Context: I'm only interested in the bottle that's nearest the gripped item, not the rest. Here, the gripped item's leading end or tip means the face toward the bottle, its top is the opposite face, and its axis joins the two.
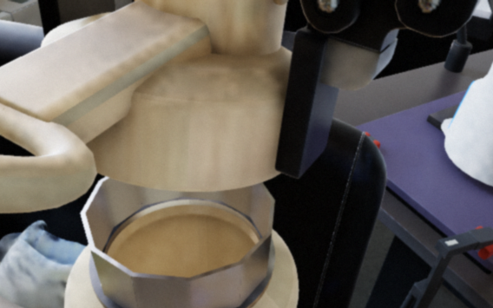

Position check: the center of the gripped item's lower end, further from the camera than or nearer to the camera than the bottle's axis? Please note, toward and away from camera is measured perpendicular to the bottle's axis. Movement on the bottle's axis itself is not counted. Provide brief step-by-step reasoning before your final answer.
Leading end at (186, 129), bottle at (183, 206)
Gap along the axis ≈ 28.7 mm
Pushed straight on, it lands at (190, 198)
Its miss has a component of 7.2 px further from the camera
Scale that way ≈ 1.97 px/mm
Offset = 7.2 / 1.97 = 3.7 mm
Answer: Further
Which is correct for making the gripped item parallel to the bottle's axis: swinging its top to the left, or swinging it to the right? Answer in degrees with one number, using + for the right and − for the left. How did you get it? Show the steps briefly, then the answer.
Leading end at (186, 129)
30 mm back along its center line: (190, 27)
If it were straight, that would be at (180, 31)
The difference has a component of 10.0 px to the right
At about 3.97 px/mm, that's 10.0 / 3.97 = 2.5 mm
Its top leans asin(2.5 / 30) = 5° that way, so its leading end points to the left
Answer: -5
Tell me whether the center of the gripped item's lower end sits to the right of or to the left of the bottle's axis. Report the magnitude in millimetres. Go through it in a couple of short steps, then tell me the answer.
Leading end at (186, 129), bottle at (183, 206)
Gap along the axis ≈ 28.7 mm
Pushed straight on, it lands at (190, 198)
Its miss has a component of 7.3 px to the right
Scale that way ≈ 3.0 px/mm
Offset = 7.3 / 3.0 = 2.4 mm
Answer: Right, 2.4 mm
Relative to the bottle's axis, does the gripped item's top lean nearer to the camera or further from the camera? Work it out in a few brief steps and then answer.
Leading end at (186, 129)
30 mm back along its center line: (190, 27)
If it were straight, that would be at (180, 31)
The difference has a component of 6.5 px further from the camera
At about 1.57 px/mm, that's 6.5 / 1.57 = 4.1 mm
Its top leans asin(4.1 / 30) = 8° that way, so its leading end points nearer to the camera
Answer: Further
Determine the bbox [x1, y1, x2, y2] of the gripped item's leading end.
[53, 86, 299, 194]
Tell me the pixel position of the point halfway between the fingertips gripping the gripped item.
(188, 137)
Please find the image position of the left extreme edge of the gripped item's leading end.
(55, 121)
